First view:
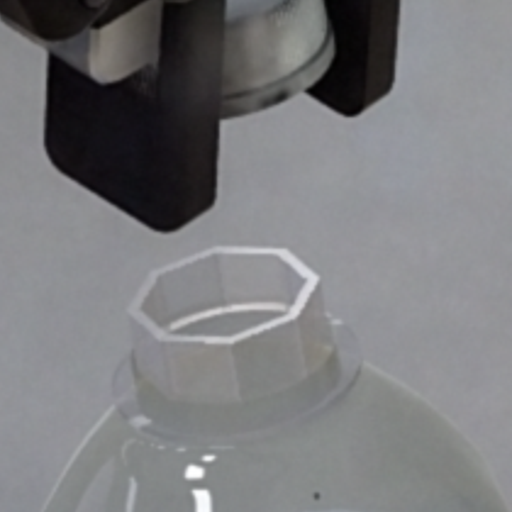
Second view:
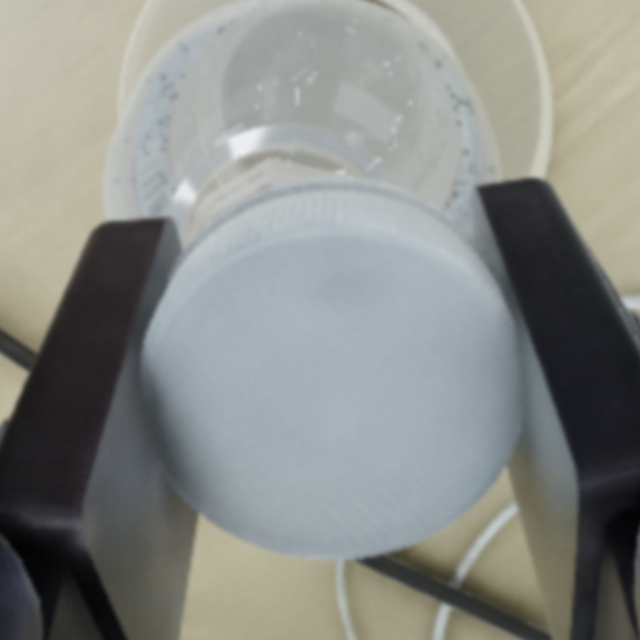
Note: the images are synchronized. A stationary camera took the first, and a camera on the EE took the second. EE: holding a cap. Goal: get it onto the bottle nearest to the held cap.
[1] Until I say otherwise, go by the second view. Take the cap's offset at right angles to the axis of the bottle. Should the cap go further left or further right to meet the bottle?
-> left
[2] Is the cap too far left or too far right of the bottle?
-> right
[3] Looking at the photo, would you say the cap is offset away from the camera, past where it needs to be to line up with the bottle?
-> No
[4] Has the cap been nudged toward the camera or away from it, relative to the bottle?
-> Toward it
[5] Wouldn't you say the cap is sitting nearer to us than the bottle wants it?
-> Yes
